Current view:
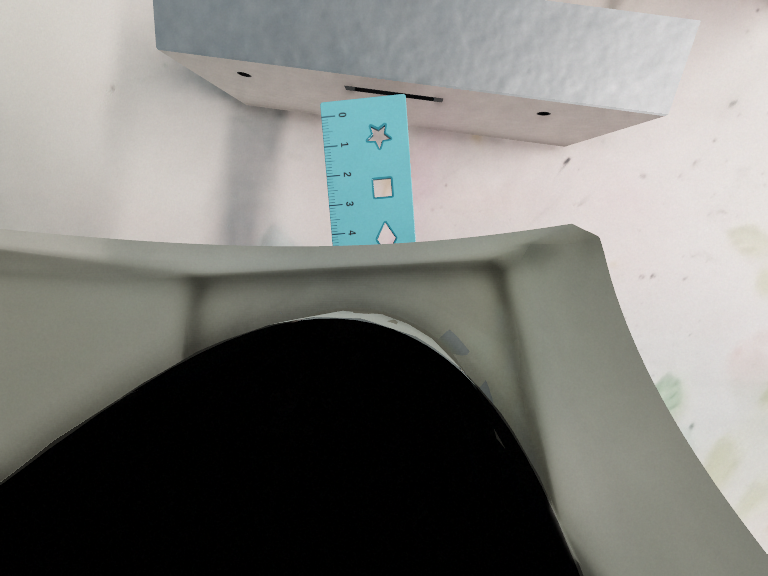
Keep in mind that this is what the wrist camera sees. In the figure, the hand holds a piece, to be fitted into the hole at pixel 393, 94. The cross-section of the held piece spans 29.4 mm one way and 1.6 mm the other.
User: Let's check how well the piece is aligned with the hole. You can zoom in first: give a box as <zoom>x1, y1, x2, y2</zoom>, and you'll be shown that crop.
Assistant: <zoom>160, 0, 490, 330</zoom>
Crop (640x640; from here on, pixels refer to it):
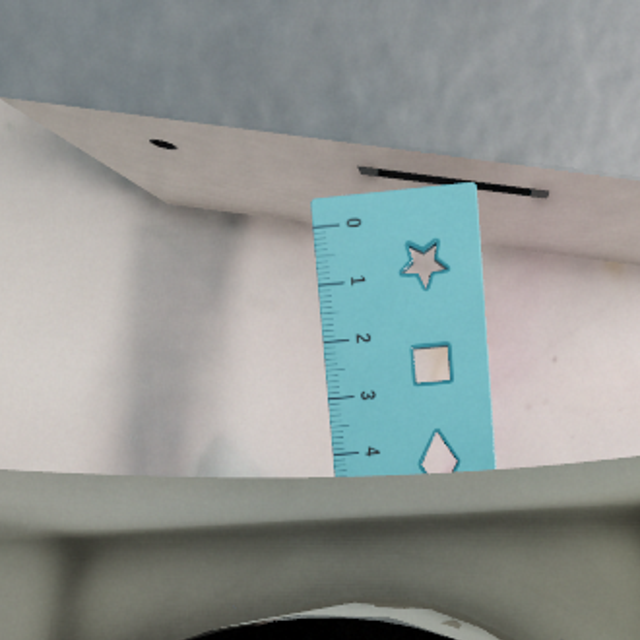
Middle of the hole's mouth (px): [453, 182]
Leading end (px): [392, 192]
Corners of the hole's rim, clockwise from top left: [374, 168], [532, 189], [530, 196], [377, 175]
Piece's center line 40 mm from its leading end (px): [411, 420]
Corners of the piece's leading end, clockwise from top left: [309, 198], [476, 180], [475, 186], [311, 202]
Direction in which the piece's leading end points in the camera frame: [-0.08, -1.00, -0.06]
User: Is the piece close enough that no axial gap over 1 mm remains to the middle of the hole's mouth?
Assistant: No
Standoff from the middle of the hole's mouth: 8.4 mm
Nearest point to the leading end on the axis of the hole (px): [448, 227]
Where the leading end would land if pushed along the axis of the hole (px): [398, 137]
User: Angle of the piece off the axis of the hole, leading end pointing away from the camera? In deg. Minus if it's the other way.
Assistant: 13.7
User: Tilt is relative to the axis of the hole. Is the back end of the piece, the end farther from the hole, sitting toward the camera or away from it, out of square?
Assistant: Toward the camera
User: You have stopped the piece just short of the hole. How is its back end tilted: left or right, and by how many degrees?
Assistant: Right, 10.8°
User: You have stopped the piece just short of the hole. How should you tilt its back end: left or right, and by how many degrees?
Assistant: Left, 10.8°
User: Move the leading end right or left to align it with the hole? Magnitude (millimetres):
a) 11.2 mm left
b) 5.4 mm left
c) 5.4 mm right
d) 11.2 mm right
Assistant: d
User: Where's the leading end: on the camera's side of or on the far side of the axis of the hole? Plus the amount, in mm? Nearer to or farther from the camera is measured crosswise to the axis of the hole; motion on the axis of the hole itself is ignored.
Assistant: Camera's side, 19.2 mm
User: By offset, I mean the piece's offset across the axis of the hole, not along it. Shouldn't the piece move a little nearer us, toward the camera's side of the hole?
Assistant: No
